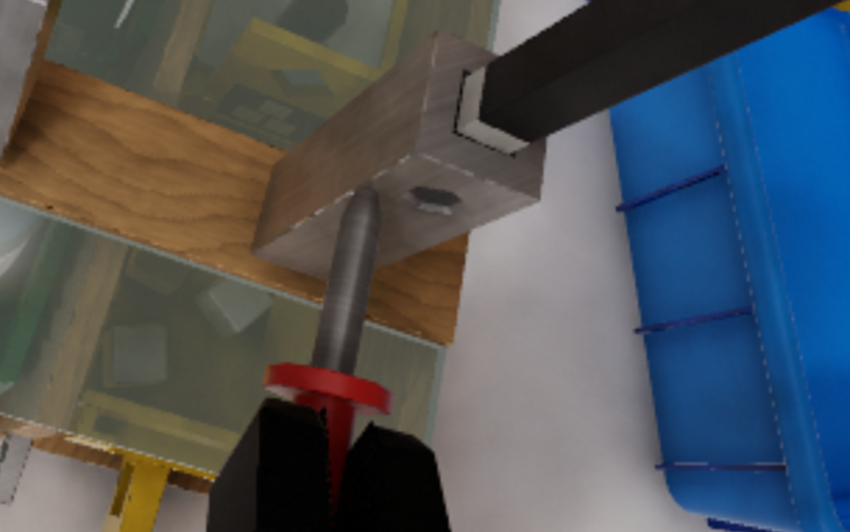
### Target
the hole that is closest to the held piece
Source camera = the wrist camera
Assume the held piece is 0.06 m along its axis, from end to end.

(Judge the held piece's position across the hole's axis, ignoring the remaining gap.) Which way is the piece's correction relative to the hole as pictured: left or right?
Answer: Right
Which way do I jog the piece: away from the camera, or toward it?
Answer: away
